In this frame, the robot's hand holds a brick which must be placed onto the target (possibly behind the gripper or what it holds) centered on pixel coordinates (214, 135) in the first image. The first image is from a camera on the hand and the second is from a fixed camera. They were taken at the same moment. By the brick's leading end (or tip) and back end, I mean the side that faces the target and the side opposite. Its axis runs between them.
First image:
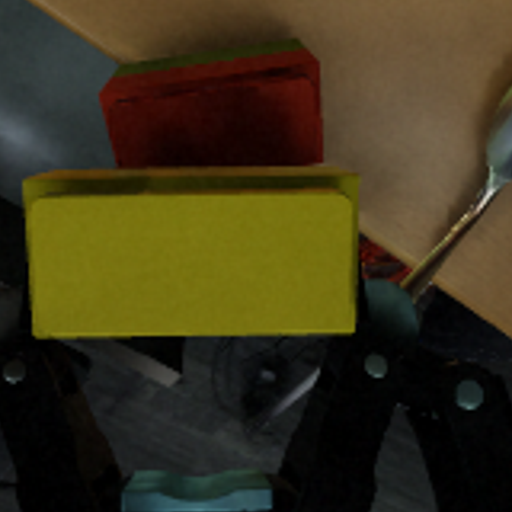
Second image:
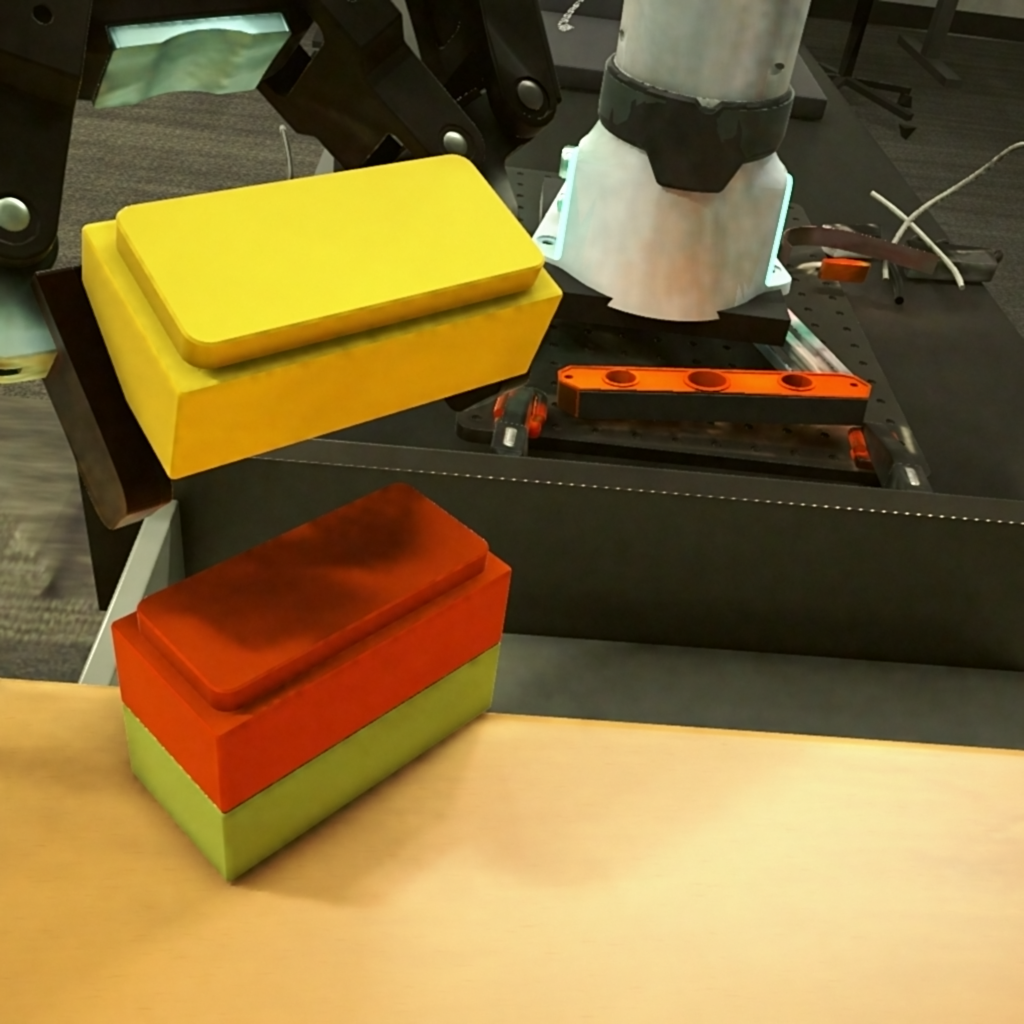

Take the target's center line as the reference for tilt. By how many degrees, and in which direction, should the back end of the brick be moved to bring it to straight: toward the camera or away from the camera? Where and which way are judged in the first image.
19°, away from the camera
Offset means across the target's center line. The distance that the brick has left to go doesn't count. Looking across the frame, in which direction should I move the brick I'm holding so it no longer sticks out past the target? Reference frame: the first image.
To the right.
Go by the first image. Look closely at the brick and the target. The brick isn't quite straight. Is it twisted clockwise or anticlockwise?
clockwise
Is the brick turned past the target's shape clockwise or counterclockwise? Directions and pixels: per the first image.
clockwise
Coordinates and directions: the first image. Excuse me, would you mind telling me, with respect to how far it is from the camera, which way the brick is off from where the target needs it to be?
Too far from the camera
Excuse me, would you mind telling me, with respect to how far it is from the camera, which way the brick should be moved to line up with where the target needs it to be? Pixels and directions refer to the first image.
Nearer the camera
